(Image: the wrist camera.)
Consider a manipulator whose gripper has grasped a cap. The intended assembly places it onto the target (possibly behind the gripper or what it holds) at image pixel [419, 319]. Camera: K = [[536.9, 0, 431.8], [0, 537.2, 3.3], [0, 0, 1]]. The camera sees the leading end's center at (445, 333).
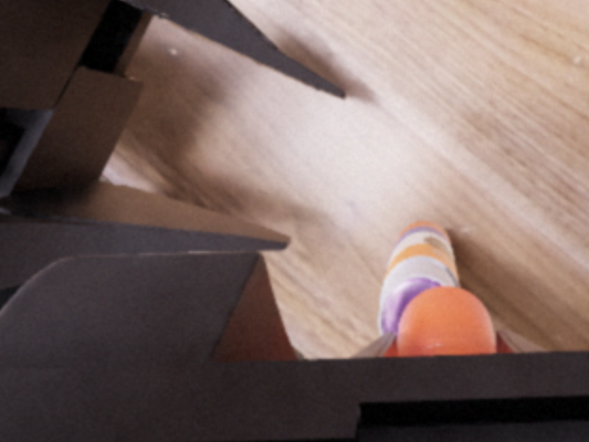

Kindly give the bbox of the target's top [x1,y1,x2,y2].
[378, 274, 461, 366]

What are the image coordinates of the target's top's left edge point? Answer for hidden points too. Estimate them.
(377, 320)

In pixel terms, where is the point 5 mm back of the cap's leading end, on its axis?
(445, 344)

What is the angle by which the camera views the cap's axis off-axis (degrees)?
30.8°

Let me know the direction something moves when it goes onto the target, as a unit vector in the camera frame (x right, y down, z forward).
[-0.01, 0.23, 0.97]

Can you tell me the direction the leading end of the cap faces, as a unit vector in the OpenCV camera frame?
[0.00, 0.01, 1.00]

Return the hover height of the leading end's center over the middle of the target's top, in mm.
4.7 mm

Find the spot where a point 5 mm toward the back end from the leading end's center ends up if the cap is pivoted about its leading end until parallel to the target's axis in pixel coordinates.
(445, 339)

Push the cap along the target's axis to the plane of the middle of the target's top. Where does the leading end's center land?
(444, 327)

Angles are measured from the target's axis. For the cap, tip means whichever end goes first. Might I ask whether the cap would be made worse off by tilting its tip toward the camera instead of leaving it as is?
Yes

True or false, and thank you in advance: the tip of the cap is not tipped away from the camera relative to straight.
True

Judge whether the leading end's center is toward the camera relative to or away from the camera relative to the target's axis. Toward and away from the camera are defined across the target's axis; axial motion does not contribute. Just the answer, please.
away

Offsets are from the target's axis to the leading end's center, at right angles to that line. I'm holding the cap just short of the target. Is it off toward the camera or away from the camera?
It's off away from the camera.

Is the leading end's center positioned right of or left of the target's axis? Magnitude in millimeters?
right, 7.4 mm

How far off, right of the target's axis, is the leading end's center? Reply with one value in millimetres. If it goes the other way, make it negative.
7.4

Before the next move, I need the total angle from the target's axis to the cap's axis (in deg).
12.8°
